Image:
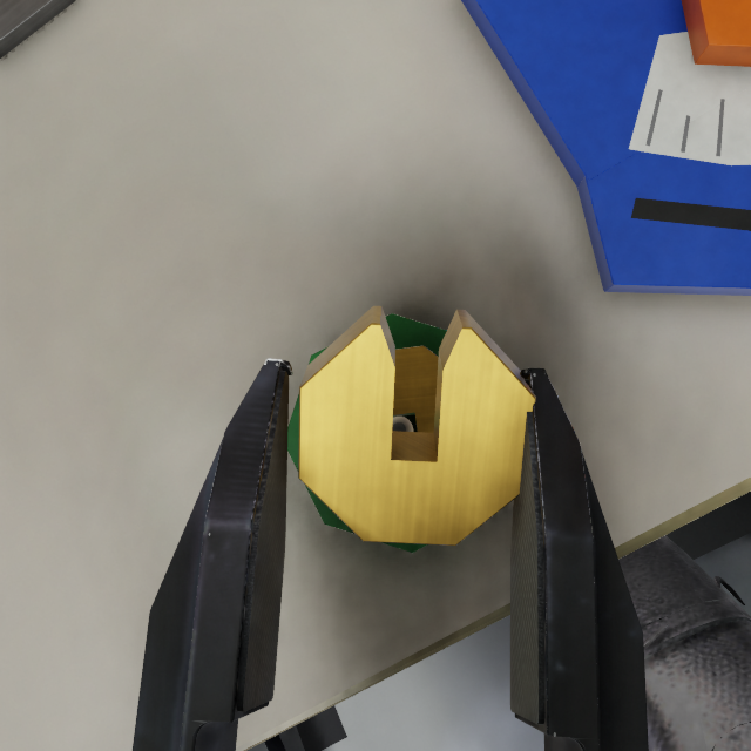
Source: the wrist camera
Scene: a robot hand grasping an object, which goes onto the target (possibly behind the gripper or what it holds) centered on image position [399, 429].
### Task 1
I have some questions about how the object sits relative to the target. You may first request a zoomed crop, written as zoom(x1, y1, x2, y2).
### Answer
zoom(240, 200, 610, 570)
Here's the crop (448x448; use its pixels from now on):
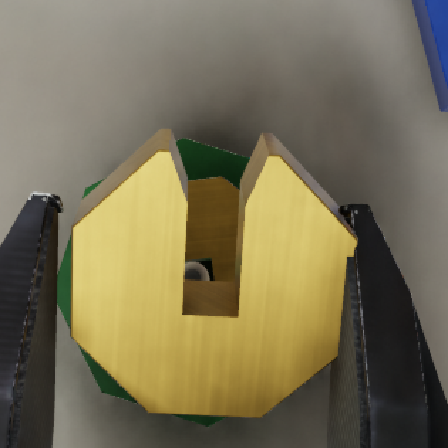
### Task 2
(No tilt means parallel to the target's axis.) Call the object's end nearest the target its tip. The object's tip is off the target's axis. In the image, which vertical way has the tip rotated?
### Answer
Up
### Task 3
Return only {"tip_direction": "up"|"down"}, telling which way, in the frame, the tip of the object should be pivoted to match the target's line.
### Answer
{"tip_direction": "down"}
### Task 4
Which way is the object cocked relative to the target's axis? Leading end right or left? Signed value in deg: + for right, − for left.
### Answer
-1
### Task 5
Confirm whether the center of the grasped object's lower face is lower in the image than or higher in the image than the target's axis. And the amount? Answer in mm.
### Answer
Higher, 2.6 mm
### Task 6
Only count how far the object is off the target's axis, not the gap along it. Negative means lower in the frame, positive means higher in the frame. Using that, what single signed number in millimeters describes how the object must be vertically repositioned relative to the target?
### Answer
-2.6 mm
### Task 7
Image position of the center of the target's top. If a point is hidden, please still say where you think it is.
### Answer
(192, 278)
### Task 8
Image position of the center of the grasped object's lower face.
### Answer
(209, 256)
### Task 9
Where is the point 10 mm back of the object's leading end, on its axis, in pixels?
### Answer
(211, 281)
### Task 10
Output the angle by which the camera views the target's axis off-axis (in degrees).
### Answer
2 deg
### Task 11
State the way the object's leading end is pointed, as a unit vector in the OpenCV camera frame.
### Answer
[0.03, -0.28, 0.96]
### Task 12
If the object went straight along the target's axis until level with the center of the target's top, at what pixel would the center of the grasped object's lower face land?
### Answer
(210, 261)
